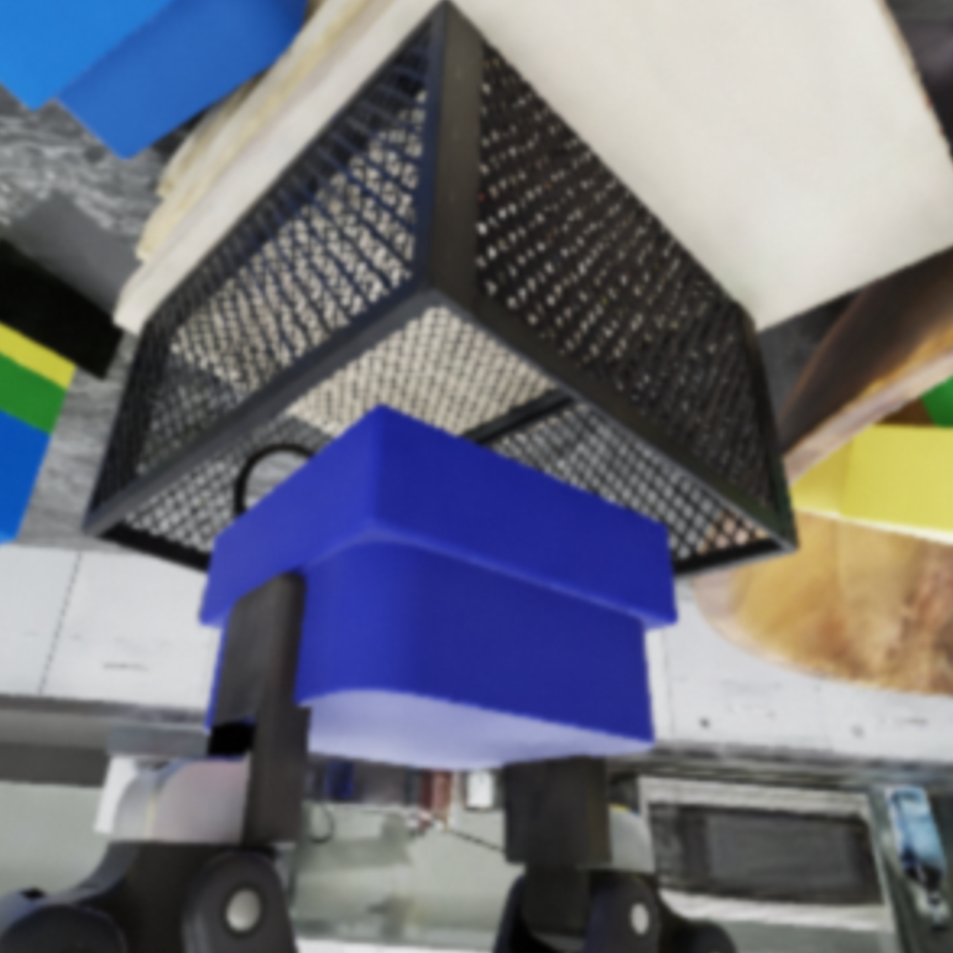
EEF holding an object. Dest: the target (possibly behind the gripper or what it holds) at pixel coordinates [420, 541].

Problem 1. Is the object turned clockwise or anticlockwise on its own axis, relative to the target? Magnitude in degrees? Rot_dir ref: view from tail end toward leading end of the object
8° anticlockwise
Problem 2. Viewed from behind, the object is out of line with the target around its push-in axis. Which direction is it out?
Counterclockwise
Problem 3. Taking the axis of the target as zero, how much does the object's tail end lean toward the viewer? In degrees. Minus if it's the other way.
0
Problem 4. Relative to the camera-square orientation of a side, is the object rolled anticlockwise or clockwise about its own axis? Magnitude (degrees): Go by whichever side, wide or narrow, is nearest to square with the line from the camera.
35° clockwise
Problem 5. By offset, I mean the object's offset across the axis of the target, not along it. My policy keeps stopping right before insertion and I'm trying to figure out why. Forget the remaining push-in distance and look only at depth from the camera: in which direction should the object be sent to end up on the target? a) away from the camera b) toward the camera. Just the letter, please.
a
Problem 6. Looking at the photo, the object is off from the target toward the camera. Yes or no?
Yes
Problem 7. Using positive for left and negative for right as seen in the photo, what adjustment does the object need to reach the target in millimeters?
+1 mm
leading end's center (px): [428, 531]
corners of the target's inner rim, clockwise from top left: [95, 535], [438, 303], [787, 548], [413, 638]
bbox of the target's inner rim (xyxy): [95, 303, 787, 638]
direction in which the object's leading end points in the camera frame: [0.05, -0.88, 0.46]
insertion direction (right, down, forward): [0.07, -0.88, 0.47]
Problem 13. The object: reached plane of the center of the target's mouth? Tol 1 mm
yes
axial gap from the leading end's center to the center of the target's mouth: 1 mm
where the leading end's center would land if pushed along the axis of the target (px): [428, 528]
